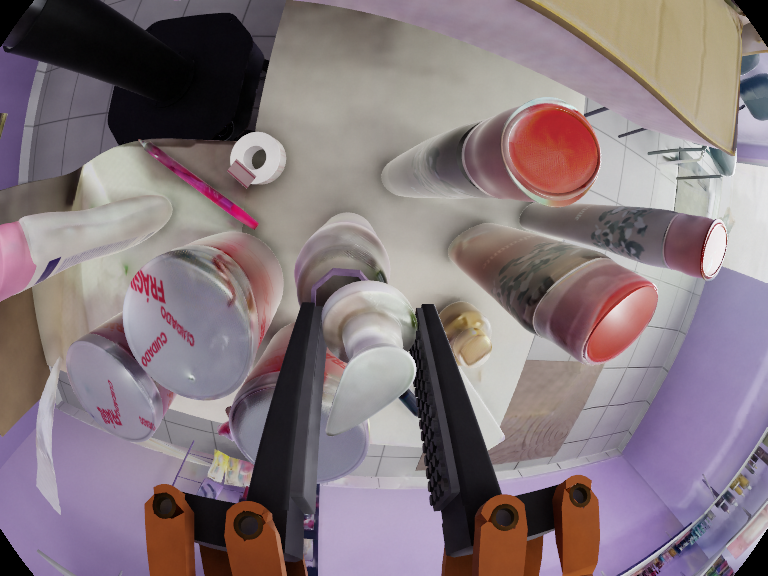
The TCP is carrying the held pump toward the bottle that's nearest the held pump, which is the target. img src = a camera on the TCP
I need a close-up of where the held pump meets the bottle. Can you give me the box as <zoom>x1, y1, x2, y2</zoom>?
<zoom>280, 250, 450, 420</zoom>
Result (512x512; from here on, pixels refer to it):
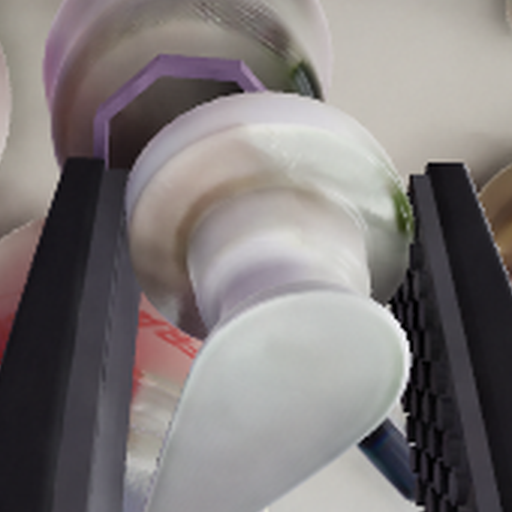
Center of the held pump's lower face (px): (262, 211)
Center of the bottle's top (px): (191, 163)
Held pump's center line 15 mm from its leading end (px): (272, 296)
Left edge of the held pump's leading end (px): (123, 219)
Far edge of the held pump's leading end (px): (266, 315)
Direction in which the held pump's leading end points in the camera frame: [-0.11, -0.48, 0.87]
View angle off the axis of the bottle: 20.8°
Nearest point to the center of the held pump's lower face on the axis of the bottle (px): (190, 200)
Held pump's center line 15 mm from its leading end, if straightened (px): (271, 272)
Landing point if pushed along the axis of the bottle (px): (256, 173)
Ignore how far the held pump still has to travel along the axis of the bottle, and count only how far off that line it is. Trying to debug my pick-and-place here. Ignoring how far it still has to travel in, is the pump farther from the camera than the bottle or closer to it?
Farther
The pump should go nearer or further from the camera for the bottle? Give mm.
Nearer, 1.9 mm.
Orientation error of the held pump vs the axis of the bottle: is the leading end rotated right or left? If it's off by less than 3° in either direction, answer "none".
none
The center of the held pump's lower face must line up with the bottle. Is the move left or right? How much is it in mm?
Left, 7.9 mm
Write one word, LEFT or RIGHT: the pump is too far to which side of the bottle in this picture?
RIGHT
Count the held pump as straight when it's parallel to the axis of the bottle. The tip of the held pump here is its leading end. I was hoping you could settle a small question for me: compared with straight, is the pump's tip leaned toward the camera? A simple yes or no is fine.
Yes
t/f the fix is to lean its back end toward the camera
true
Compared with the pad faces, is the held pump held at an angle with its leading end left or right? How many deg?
Left, 2.8°
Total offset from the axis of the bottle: 8.1 mm
